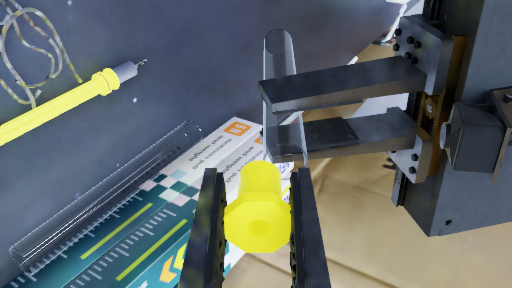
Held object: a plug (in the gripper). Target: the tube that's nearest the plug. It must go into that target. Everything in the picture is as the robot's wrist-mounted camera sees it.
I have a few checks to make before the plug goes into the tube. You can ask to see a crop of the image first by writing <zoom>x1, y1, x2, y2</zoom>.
<zoom>170, 80, 340, 250</zoom>
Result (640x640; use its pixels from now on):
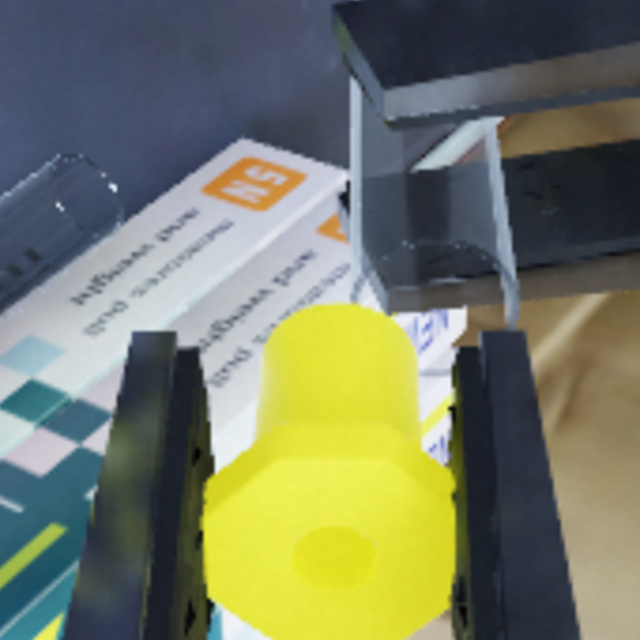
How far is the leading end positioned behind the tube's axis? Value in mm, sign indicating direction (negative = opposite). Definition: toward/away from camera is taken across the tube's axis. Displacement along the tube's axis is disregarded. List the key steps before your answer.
Leading end at (339, 363), tube at (434, 310)
Gap along the axis ≈ 16.7 mm
Pushed straight in, it lands at (341, 273)
Its miss has a component of 38.8 px toward the viewer
Scale that way ≈ 7.52 px/mm
Offset = 38.8 / 7.52 = 5.2 mm
So: -5.2
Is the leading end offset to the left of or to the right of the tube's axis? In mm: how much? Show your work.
Leading end at (339, 363), tube at (434, 310)
Gap along the axis ≈ 16.7 mm
Pushed straight in, it lands at (341, 273)
Its miss has a component of 92.6 px to the left
Scale that way ≈ 9.07 px/mm
Offset = 92.6 / 9.07 = 10.2 mm
So: Left, 10.2 mm
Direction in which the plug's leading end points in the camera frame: [0.02, -0.55, 0.83]
